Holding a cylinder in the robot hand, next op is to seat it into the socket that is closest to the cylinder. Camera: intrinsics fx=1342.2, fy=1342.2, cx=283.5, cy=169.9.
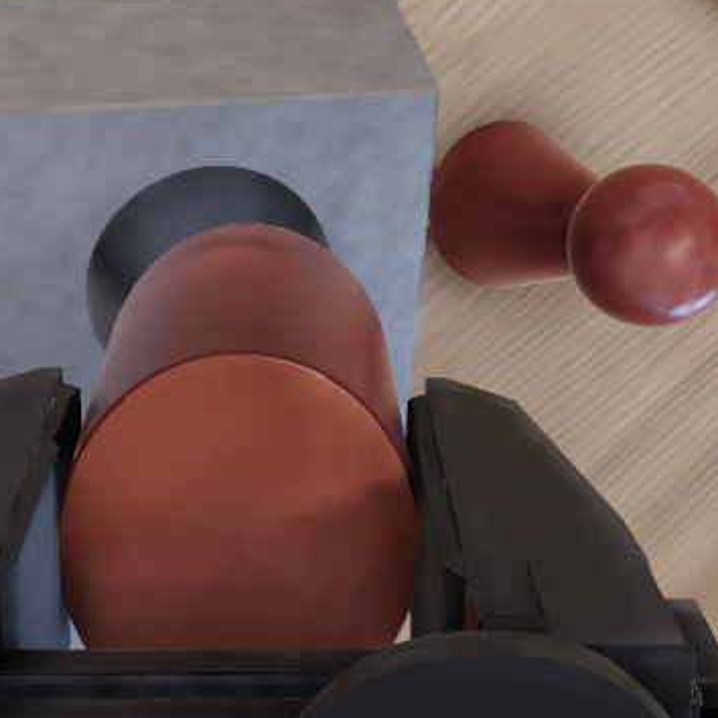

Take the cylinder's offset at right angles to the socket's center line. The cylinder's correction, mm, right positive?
-3.0 mm

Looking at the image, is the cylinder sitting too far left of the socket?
No

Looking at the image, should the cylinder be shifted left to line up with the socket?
Yes

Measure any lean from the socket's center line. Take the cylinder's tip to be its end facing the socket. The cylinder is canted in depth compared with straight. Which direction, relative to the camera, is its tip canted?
Away from the camera

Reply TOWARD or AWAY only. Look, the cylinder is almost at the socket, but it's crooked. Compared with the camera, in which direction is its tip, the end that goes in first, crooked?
AWAY

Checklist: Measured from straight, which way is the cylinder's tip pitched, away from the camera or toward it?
The tip is pitched 17° away from the camera.

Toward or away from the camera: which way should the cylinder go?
Away from the camera

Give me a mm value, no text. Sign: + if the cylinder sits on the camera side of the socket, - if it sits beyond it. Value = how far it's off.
8.1

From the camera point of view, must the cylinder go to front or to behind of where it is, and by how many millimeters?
To behind, 8.1 mm

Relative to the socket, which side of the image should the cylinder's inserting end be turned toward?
Left
